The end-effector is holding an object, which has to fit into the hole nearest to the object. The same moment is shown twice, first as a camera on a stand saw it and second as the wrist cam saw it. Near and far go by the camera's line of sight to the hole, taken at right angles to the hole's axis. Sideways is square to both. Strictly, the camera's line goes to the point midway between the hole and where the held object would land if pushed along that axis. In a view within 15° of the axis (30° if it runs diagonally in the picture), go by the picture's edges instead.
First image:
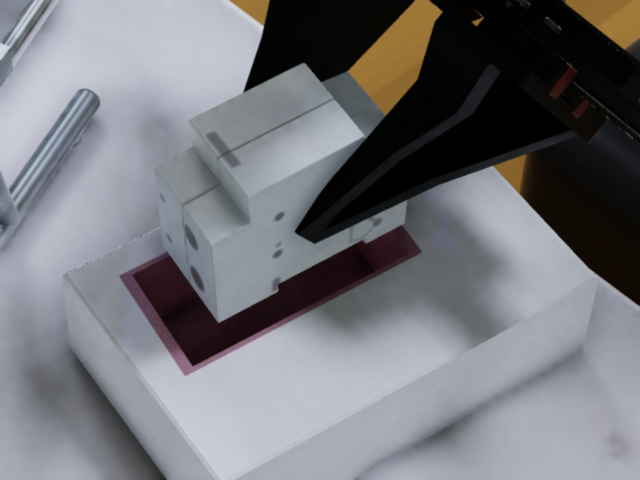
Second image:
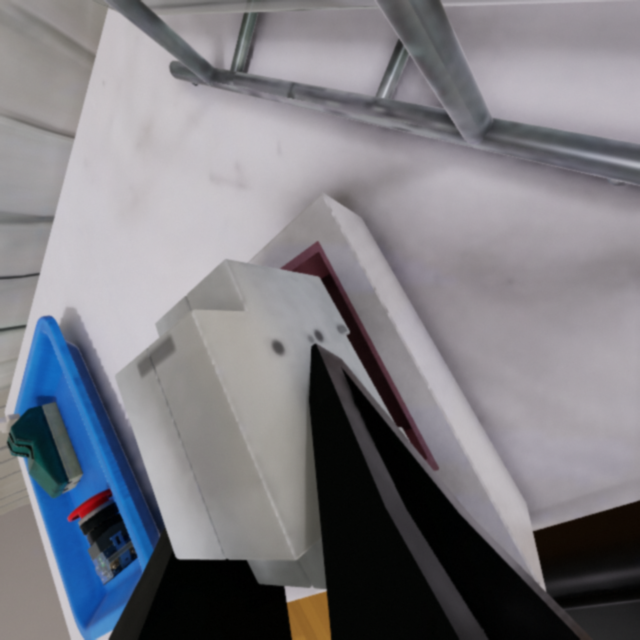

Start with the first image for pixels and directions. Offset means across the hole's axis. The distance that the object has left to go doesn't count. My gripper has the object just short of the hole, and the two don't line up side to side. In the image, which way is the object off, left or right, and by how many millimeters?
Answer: Right, 3.6 mm
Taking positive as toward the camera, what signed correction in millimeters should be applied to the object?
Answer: +5.5 mm
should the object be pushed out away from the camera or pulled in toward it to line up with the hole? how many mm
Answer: pulled in toward the camera, 5.5 mm
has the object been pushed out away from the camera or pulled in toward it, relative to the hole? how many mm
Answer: pushed out away from the camera, 5.5 mm
